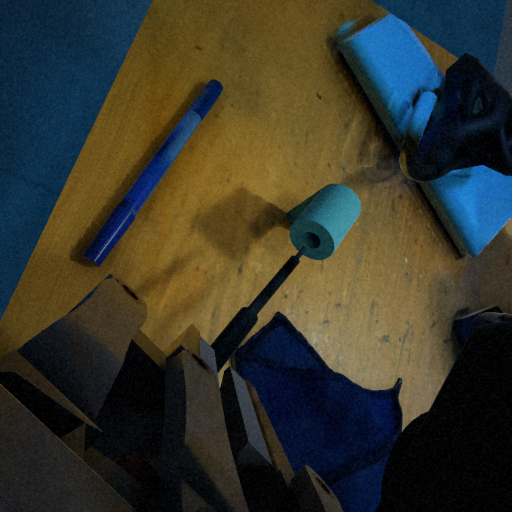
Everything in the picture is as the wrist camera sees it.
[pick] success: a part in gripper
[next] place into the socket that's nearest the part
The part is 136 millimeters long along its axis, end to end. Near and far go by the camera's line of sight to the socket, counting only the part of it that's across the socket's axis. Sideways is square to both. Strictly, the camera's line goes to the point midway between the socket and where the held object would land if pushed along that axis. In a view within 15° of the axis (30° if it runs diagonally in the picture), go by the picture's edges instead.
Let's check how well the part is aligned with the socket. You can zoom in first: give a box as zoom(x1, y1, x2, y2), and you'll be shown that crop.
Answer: zoom(250, 200, 350, 300)
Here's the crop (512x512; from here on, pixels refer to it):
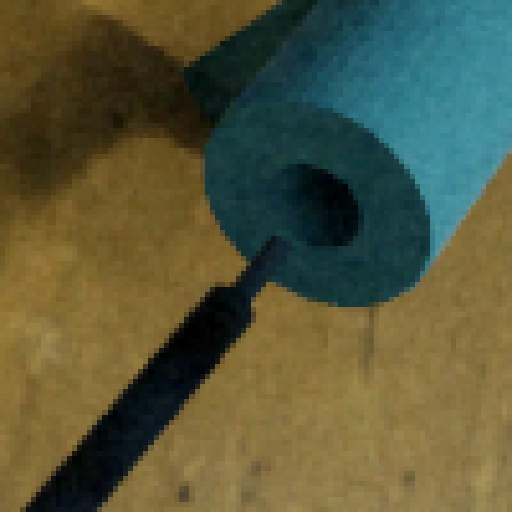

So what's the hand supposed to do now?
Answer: It's lined up and straight, so push it straight in.

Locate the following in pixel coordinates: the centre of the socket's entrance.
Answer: (314, 206)

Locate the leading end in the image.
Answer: (279, 246)

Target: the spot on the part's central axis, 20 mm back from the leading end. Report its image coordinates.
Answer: (170, 383)

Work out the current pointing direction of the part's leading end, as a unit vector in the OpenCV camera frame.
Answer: [0.53, -0.58, 0.62]

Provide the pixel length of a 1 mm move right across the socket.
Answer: 11.0

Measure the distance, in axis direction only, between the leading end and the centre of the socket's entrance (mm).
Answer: 6.5

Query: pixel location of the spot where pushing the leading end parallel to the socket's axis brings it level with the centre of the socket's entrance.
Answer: (311, 205)

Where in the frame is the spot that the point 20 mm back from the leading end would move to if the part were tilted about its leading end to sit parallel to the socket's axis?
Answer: (174, 384)

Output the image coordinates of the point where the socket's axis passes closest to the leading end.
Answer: (282, 247)
